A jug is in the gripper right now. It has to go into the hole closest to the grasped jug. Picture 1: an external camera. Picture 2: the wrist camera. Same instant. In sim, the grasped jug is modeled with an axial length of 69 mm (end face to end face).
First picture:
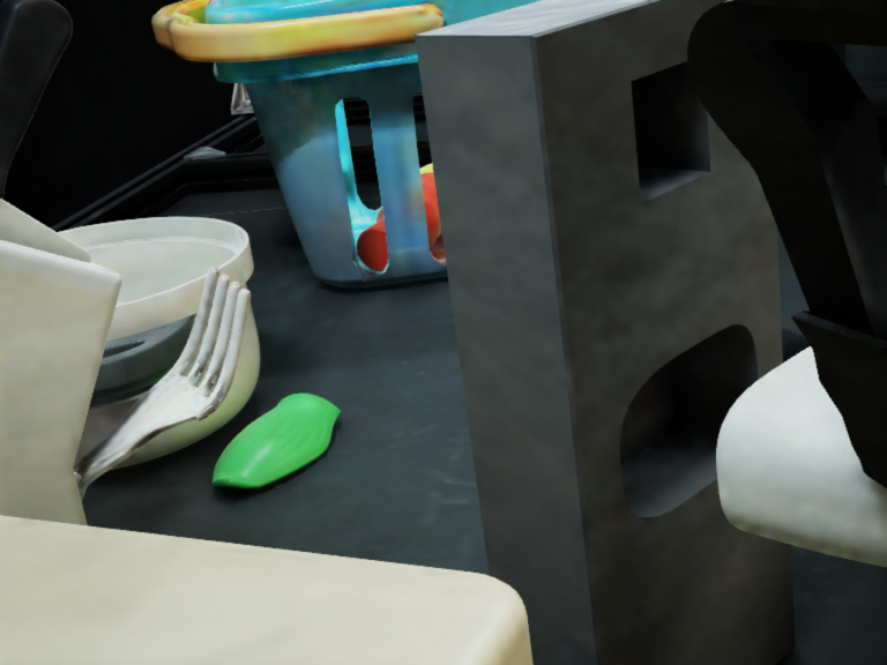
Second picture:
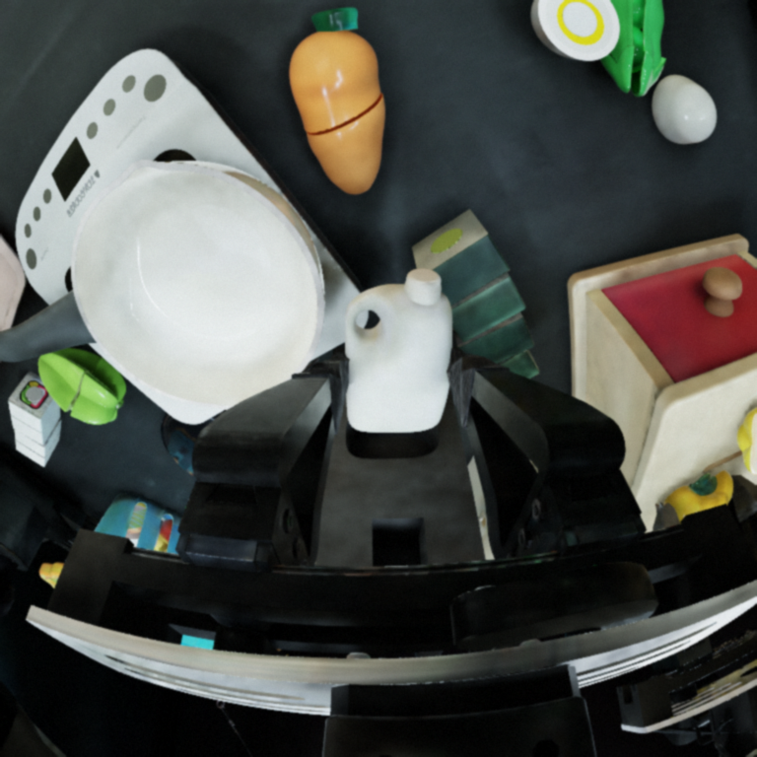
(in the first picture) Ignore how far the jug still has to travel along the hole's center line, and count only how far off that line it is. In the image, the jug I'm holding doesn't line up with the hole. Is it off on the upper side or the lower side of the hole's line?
upper

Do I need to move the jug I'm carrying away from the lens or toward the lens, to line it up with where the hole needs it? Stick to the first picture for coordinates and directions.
I need to move it away from the lens.

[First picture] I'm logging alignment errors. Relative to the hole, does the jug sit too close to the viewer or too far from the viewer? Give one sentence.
It sits too close to the viewer.

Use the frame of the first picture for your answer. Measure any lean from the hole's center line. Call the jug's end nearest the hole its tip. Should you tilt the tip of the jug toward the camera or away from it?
toward

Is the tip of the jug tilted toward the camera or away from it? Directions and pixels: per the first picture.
away

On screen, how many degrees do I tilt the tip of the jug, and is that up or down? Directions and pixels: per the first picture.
2°, up

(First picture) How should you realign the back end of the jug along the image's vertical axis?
Tilt it down

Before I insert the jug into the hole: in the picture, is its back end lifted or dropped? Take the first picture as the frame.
Lifted
